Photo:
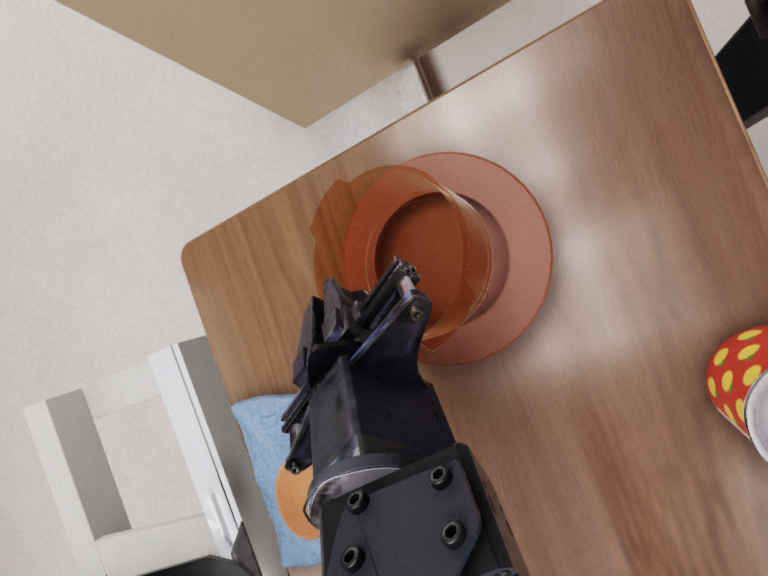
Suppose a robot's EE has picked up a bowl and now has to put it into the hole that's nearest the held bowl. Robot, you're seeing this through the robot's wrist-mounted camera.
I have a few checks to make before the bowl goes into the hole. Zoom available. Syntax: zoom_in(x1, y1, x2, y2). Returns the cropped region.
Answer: zoom_in(310, 110, 570, 370)
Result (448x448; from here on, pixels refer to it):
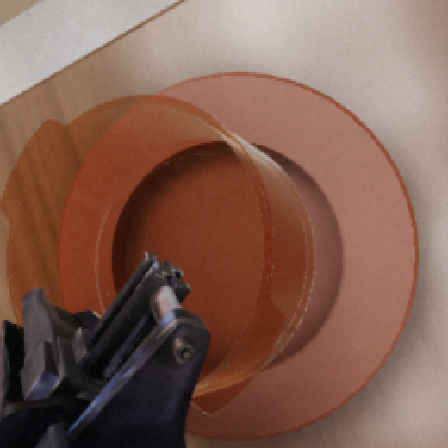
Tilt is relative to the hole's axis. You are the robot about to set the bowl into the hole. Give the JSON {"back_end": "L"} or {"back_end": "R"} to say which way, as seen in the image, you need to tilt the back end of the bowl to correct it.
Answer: {"back_end": "R"}
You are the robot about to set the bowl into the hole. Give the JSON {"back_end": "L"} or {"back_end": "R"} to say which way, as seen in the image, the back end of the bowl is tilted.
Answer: {"back_end": "L"}
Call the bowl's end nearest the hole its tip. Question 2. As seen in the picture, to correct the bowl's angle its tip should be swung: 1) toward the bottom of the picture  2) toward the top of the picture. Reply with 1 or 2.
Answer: 2
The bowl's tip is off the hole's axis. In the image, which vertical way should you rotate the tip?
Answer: Up
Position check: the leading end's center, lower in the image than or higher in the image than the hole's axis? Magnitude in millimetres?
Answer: 0.2 mm lower
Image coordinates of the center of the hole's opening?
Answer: (220, 260)
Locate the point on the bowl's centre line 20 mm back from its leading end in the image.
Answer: (160, 259)
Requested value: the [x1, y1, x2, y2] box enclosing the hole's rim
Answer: [112, 141, 343, 377]
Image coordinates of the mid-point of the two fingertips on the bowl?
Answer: (39, 324)
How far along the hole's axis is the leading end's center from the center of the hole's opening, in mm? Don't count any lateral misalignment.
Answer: Hard to tell when looking along the axis: about 17 to 43 mm. A look from the side would settle it.
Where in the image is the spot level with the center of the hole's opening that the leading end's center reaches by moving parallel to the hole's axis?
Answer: (218, 261)
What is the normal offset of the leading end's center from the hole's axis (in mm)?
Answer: 0.5
